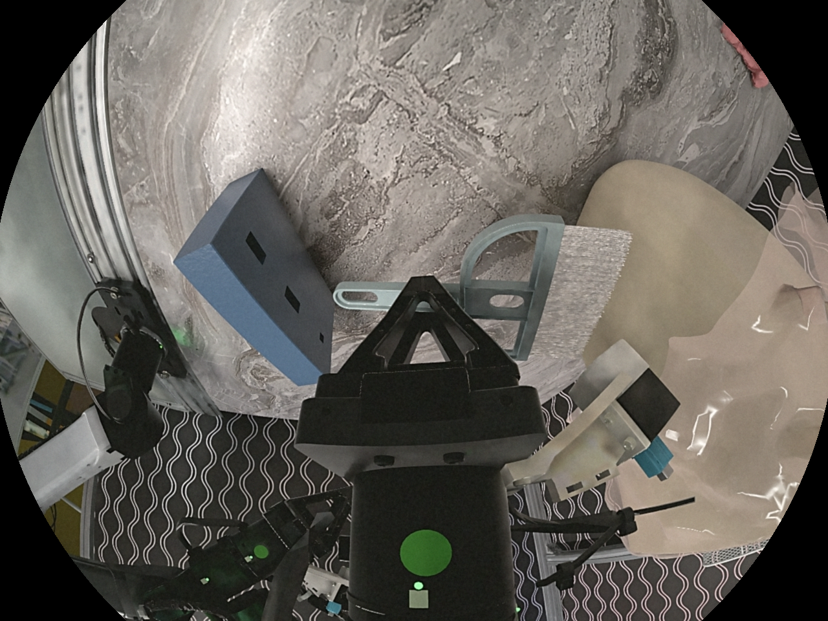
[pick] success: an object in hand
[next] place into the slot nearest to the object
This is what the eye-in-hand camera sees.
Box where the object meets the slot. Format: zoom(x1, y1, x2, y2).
zoom(250, 240, 410, 400)
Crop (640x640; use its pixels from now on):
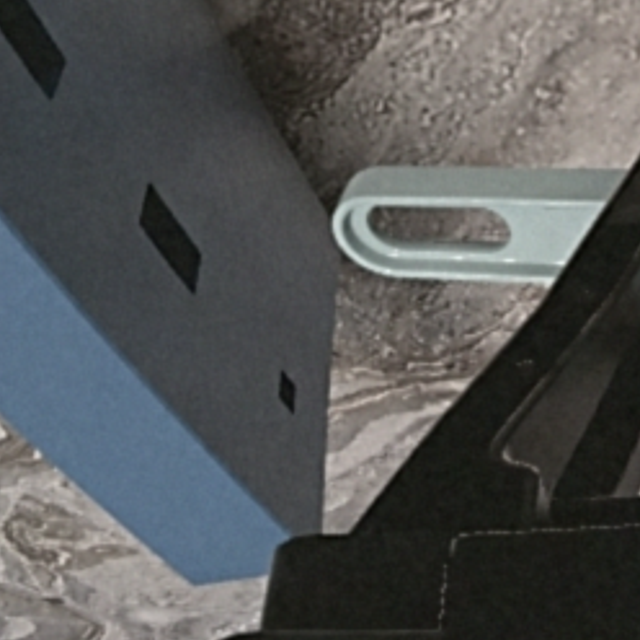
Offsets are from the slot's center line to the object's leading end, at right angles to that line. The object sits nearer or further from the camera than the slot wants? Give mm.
Nearer, 4.0 mm.
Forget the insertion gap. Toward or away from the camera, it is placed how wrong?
Too much toward the camera
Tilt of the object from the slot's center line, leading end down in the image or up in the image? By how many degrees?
13° up
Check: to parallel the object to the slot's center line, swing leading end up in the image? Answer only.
no
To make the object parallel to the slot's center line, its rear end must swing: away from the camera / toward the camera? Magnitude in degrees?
10° away
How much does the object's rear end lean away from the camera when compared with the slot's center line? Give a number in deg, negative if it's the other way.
-10
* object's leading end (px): (342, 221)
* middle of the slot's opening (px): (171, 240)
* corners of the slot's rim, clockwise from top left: (148, 179), (202, 254), (194, 298), (138, 223)
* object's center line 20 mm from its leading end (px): (460, 224)
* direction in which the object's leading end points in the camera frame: [-0.98, -0.04, 0.21]
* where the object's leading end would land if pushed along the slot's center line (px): (166, 265)
